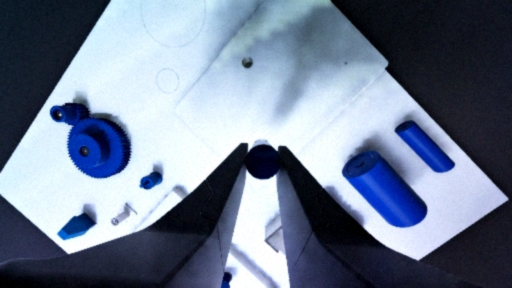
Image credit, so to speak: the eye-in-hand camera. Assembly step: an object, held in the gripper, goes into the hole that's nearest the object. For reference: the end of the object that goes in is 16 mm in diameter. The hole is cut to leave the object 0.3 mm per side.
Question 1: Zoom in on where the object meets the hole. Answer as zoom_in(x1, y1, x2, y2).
zoom_in(210, 110, 310, 210)
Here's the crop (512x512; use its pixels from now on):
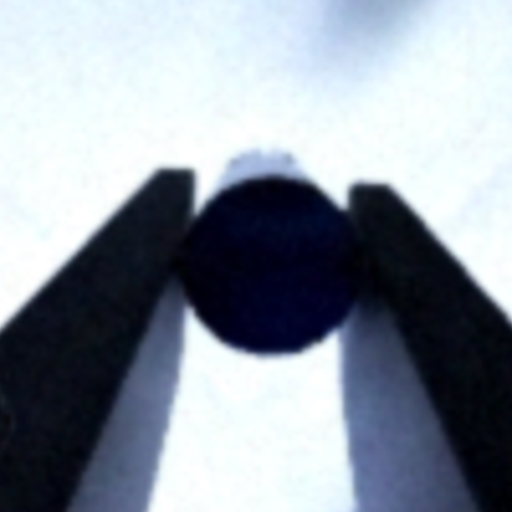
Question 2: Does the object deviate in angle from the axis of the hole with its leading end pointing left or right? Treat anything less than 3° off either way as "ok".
Left
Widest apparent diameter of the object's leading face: 112 px
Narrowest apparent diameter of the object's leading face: 111 px
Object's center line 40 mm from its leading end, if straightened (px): (238, 292)
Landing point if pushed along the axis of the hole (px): (272, 180)
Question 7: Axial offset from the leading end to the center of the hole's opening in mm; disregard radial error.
Can't tell exactly when looking along the axis: roughly 20 to 36 mm. A side view would settle it.
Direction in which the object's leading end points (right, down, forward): [0.02, -0.05, 1.00]
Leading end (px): (263, 211)
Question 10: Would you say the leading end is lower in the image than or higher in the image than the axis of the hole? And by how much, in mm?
Higher, 3 mm
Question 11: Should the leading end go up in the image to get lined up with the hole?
No
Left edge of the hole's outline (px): (216, 194)
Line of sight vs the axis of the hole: 11°
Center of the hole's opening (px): (265, 195)
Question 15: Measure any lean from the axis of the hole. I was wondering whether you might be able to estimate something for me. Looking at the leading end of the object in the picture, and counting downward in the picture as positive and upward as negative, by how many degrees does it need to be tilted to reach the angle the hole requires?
-6°
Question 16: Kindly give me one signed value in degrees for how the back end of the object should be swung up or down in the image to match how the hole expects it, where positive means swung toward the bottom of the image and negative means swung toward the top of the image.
+6°
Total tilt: 7°
